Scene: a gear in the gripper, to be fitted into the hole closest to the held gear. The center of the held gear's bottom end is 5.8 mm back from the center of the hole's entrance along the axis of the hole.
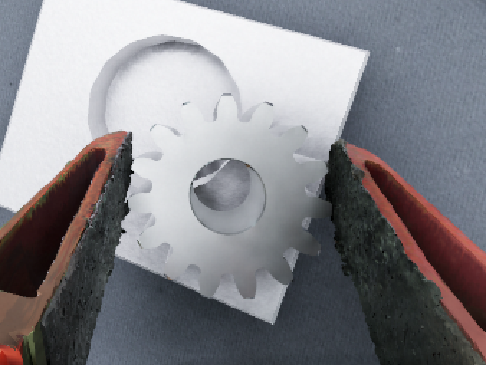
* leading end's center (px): (221, 181)
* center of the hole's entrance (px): (161, 114)
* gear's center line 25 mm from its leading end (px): (227, 196)
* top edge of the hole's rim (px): (161, 34)
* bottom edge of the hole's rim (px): (161, 194)
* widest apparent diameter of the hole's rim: 159 px
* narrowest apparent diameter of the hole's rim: 154 px
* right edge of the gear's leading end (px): (305, 184)
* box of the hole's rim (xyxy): [87, 35, 242, 193]
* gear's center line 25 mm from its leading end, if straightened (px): (209, 204)
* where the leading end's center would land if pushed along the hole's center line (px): (223, 177)
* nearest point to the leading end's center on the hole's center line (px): (156, 115)
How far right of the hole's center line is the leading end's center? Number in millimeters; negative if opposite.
+17.5
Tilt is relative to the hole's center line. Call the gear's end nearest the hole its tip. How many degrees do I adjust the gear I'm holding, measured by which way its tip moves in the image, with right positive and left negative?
8°
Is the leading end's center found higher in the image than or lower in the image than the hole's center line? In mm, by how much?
lower, 17.1 mm
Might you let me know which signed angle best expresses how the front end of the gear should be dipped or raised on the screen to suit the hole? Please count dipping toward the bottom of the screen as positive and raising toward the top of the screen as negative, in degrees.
-4°
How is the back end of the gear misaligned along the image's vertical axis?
Tilted up
